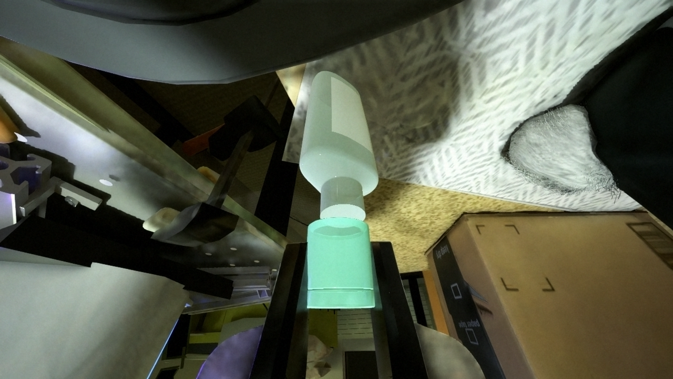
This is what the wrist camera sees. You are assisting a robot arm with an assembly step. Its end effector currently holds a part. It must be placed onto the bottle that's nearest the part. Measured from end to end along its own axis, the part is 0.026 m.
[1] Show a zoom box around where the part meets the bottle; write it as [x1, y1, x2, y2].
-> [260, 180, 440, 360]
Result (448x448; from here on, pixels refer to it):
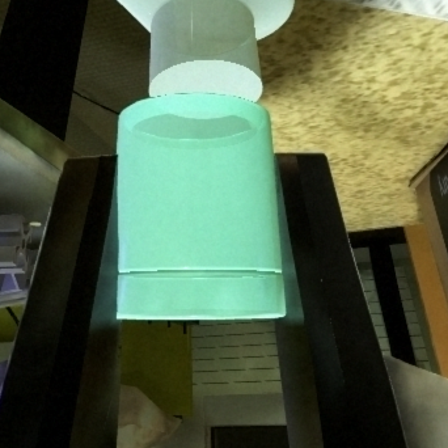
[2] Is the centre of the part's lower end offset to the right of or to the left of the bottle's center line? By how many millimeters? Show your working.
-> Leading end at (194, 118), bottle at (205, 92)
Gap along the axis ≈ 4.4 mm
Pushed straight on, it lands at (193, 93)
Its miss has a component of 12.0 px to the left
Scale that way ≈ 6.44 px/mm
Offset = 12.0 / 6.44 = 1.9 mm
Final answer: 1.9 mm left
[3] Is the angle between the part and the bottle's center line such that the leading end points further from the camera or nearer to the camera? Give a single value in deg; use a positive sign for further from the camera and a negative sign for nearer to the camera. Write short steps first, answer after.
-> If it were straight, the part would be seen about 62° from end-on
It's seen about 72° from end-on
Its rear end leans 72 - 62 = 10° further from the camera, so its leading end points nearer to the camera
Final answer: -10
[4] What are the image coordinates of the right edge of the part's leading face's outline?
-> (269, 117)
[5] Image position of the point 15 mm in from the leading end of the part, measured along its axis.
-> (195, 226)
